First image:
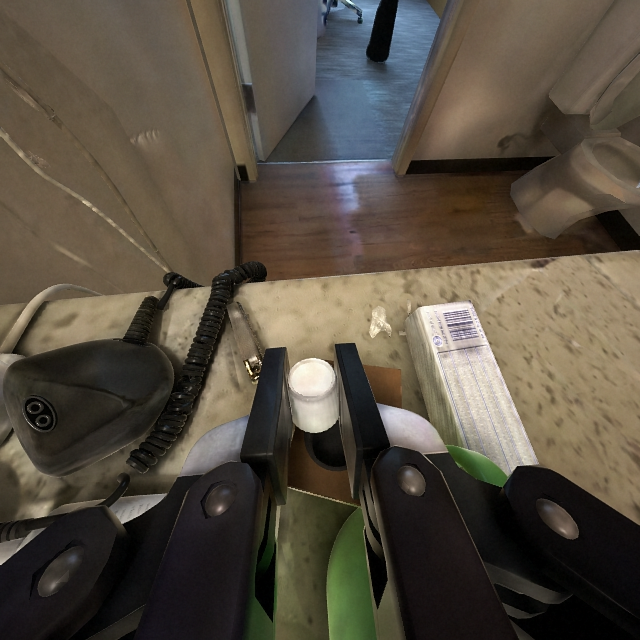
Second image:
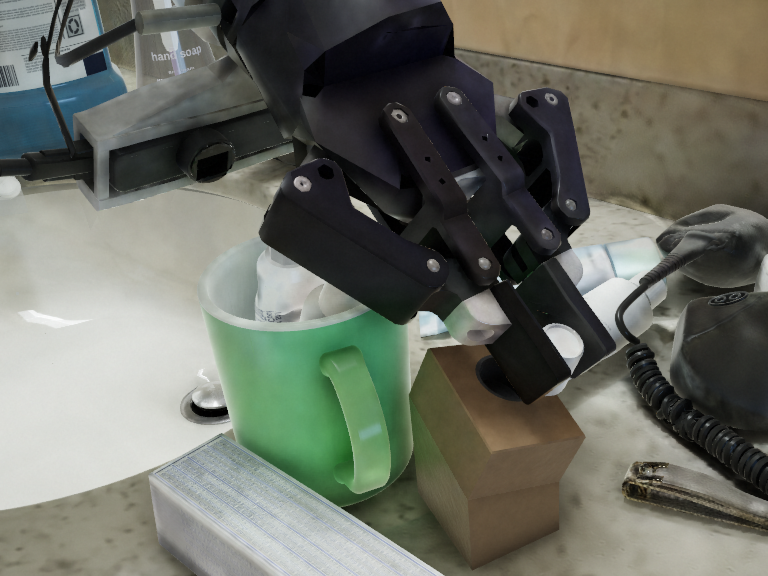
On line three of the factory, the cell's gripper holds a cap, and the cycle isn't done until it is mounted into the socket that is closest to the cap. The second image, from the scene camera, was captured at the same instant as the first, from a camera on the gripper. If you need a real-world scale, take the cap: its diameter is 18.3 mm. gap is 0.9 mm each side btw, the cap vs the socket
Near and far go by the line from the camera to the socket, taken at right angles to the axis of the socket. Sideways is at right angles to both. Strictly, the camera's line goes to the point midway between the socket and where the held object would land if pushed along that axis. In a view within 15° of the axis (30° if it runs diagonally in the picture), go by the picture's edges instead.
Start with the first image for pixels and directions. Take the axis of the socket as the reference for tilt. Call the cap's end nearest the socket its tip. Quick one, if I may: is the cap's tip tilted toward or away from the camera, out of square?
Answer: Toward

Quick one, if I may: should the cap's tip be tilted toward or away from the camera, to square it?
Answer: Away

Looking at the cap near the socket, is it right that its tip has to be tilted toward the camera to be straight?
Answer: No

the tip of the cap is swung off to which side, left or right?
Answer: left

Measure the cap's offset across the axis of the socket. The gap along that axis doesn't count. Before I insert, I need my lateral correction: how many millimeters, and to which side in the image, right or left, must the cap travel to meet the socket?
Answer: 4.0 mm, right

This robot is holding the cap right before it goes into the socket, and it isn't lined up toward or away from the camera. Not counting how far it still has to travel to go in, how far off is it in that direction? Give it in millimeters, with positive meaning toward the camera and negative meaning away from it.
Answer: -9.2 mm

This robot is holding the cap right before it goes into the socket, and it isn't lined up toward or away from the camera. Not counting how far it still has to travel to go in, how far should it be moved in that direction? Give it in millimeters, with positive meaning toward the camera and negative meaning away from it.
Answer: +9.2 mm
